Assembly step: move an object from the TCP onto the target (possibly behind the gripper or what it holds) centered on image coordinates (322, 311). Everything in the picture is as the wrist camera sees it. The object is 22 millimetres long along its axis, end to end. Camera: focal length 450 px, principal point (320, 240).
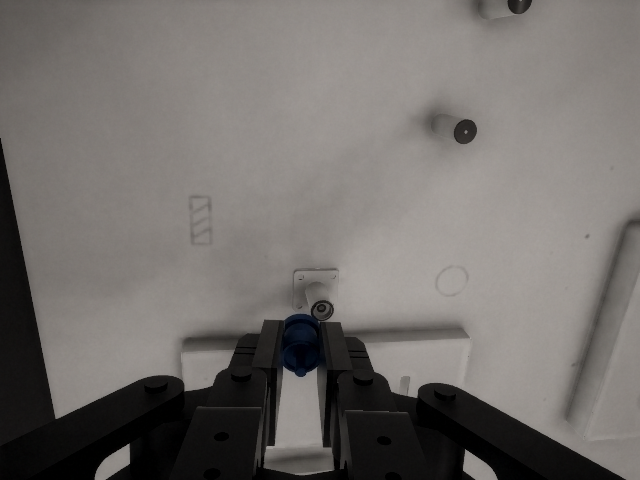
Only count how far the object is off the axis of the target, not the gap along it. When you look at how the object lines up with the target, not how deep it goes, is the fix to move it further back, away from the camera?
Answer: No
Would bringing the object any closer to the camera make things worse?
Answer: No
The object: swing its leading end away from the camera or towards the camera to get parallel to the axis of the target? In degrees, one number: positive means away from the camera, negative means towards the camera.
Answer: 1
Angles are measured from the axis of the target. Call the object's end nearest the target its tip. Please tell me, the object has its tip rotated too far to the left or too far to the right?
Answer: Too far to the right.
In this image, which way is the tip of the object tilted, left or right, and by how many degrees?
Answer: Right, 8 degrees
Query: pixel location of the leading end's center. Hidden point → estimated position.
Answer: (300, 330)
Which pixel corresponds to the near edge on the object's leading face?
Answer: (295, 313)
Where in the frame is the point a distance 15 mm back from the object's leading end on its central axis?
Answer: (300, 357)
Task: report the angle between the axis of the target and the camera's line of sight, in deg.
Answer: 32°
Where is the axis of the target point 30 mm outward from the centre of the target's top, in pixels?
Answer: (339, 363)
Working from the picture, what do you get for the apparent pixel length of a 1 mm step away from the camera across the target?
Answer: 2.4
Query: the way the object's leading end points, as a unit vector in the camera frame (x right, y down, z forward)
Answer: [-0.02, -0.41, 0.91]
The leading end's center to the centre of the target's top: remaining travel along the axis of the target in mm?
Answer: 2 mm
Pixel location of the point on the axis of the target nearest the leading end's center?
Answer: (323, 314)
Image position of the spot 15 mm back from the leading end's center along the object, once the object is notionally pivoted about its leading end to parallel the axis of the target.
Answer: (306, 355)
